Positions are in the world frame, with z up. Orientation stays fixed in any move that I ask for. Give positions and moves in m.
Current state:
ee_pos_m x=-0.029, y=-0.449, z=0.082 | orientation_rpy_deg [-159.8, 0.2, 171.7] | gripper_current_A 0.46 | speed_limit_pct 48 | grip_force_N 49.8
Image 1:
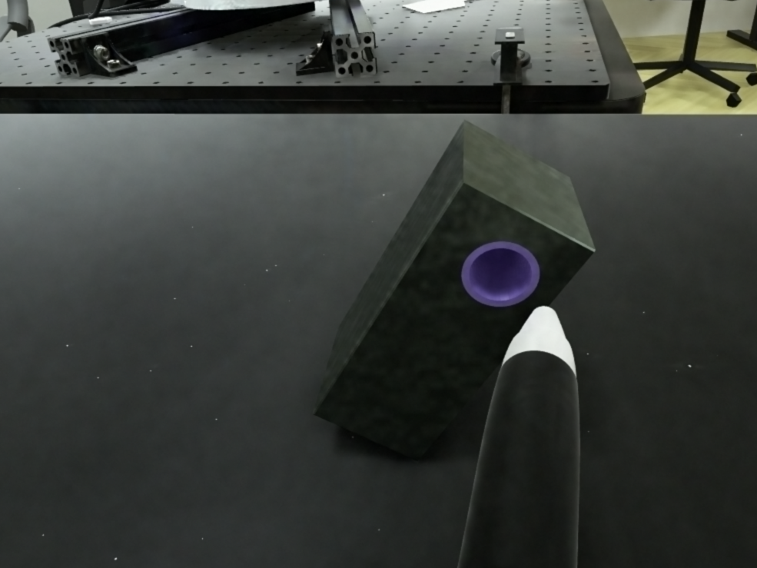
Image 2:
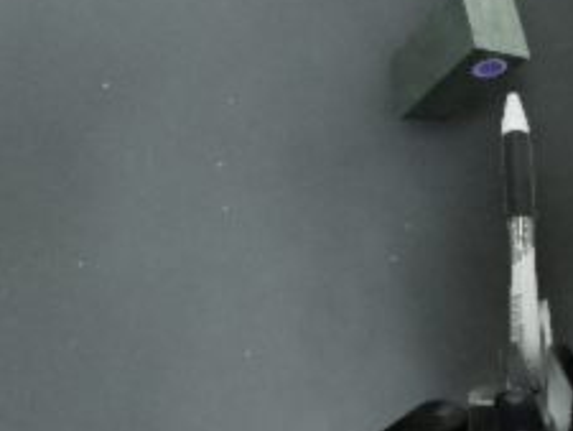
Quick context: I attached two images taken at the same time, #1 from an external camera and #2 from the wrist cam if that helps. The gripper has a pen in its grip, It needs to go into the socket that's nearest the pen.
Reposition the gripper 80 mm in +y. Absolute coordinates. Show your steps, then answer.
Now at x=-0.029, y=-0.449, z=0.082
Move by x=0.000, y=0.080, z=0.000
x: -0.029 + 0.000 = -0.029
y: -0.449 + 0.080 = -0.369
z: 0.082 + 0.000 = 0.082
=> x=-0.029, y=-0.369, z=0.082
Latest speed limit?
48%
